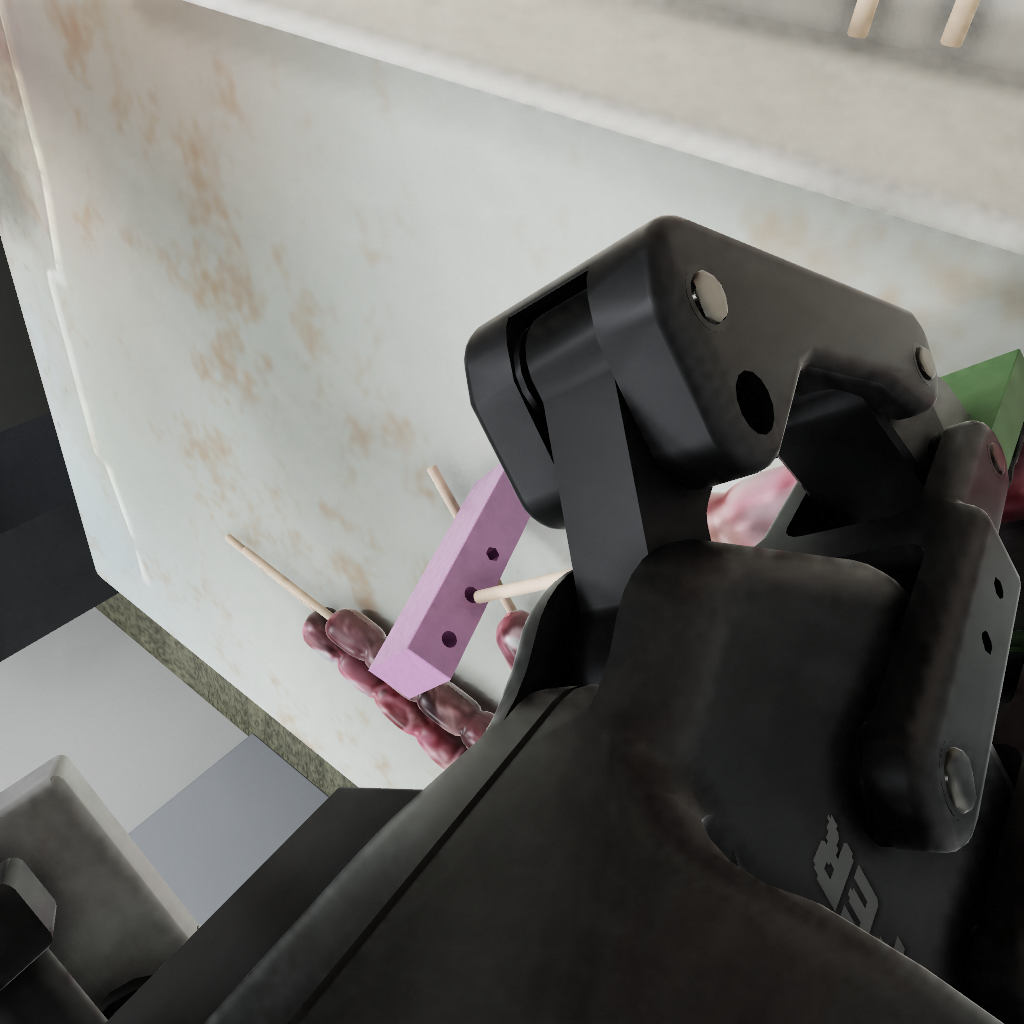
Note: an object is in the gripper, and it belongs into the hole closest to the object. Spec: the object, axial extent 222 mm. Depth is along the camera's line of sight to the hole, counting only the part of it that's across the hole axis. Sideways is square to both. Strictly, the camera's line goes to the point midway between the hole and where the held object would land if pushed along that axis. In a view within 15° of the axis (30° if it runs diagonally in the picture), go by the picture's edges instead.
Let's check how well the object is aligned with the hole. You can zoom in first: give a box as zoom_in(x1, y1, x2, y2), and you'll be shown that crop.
zoom_in(440, 550, 540, 650)
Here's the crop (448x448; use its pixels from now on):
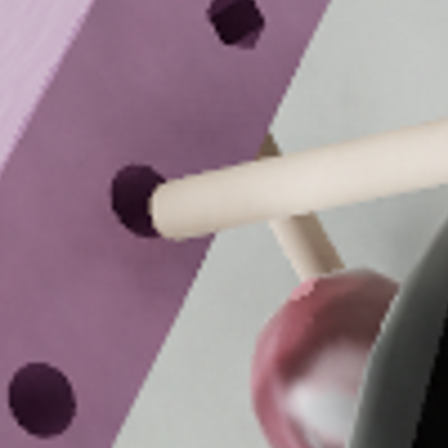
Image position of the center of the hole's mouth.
(143, 200)
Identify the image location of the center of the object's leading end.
(168, 212)
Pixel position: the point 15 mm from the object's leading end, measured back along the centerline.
(303, 177)
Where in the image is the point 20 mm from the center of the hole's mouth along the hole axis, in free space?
(293, 111)
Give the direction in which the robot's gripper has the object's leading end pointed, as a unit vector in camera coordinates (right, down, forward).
[-0.65, 0.23, 0.73]
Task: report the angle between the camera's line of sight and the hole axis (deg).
36
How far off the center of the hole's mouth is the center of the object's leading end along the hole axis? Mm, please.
2.7 mm
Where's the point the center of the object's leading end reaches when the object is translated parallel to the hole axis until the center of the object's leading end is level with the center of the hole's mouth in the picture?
(149, 223)
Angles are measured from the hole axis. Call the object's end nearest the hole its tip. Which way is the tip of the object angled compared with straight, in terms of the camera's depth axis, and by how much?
Toward the camera, 2°
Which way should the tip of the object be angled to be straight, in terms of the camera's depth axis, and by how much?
Away from the camera, 2°
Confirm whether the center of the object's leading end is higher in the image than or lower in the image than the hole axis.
lower
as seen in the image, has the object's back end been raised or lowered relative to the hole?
it's been lowered.
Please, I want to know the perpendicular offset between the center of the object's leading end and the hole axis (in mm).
1.7
